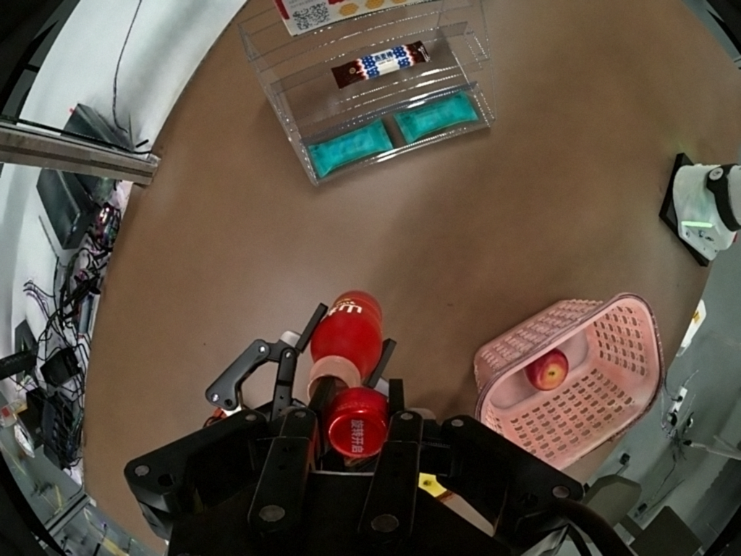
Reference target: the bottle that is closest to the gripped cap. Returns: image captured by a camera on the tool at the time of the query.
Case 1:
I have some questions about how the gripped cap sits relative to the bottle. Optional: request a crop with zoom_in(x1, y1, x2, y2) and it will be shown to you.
zoom_in(220, 250, 430, 460)
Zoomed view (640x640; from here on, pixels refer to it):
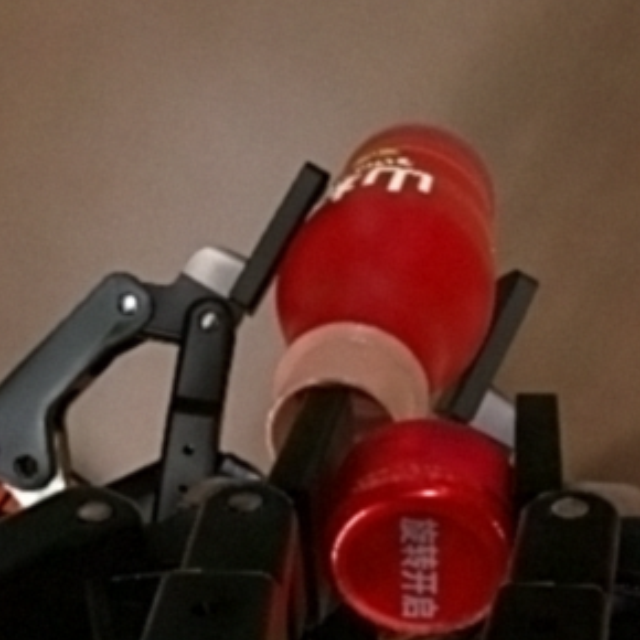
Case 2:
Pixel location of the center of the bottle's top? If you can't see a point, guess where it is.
(334, 441)
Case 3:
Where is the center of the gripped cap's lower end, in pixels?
(427, 494)
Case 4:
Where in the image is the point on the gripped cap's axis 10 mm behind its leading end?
(423, 531)
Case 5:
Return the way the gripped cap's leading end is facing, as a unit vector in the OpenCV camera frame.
[0.03, -0.18, 0.98]
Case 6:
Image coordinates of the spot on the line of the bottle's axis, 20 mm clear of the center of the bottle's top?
(312, 501)
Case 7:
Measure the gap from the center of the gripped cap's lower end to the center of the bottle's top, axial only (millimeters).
13
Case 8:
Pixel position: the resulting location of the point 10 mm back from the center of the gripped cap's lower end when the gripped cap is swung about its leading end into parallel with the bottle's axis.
(421, 528)
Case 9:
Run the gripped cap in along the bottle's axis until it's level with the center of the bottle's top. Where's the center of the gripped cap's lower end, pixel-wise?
(433, 455)
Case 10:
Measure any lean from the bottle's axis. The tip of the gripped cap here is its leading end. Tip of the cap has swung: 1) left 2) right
1
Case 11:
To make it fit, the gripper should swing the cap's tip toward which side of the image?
Right
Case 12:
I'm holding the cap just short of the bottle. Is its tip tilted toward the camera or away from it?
Toward the camera.
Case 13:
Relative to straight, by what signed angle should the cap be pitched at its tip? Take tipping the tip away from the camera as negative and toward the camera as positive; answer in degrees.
-3°
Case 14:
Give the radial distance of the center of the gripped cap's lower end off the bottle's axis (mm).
17
